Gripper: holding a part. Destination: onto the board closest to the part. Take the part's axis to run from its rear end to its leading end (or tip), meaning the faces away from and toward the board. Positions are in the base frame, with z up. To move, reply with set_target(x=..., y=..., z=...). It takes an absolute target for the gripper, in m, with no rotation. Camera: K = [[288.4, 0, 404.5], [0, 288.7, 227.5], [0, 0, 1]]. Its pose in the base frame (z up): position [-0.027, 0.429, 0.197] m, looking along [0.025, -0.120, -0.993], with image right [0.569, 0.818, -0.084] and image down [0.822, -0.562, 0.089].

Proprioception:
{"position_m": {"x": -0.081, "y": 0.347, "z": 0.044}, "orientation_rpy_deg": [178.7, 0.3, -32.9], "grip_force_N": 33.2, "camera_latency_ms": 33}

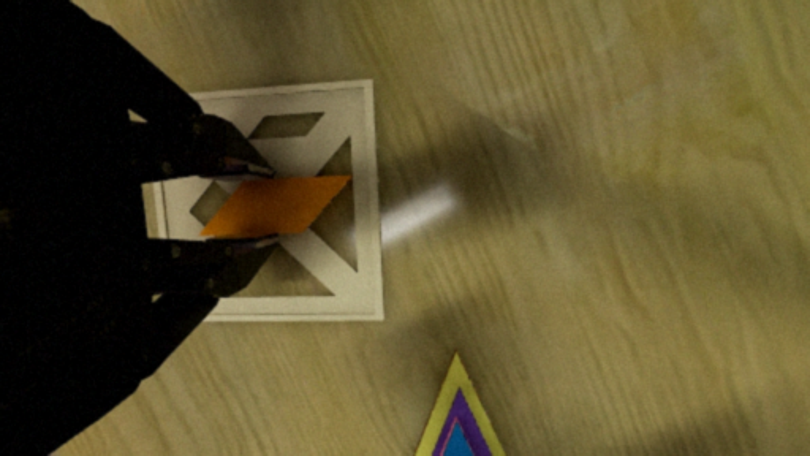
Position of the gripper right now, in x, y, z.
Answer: {"x": -0.081, "y": 0.347, "z": 0.044}

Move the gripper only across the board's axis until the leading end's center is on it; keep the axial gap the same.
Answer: set_target(x=-0.084, y=0.340, z=0.044)

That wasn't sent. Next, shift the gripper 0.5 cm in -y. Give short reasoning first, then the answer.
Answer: Now at {"x": -0.081, "y": 0.347, "z": 0.044}
Move by {"x": 0.000, "y": -0.005, "z": 0.000}
x: -0.081 + 0.000 = -0.081
y: 0.347 - 0.005 = 0.342
z: 0.044 + 0.000 = 0.044
Answer: set_target(x=-0.081, y=0.342, z=0.044)
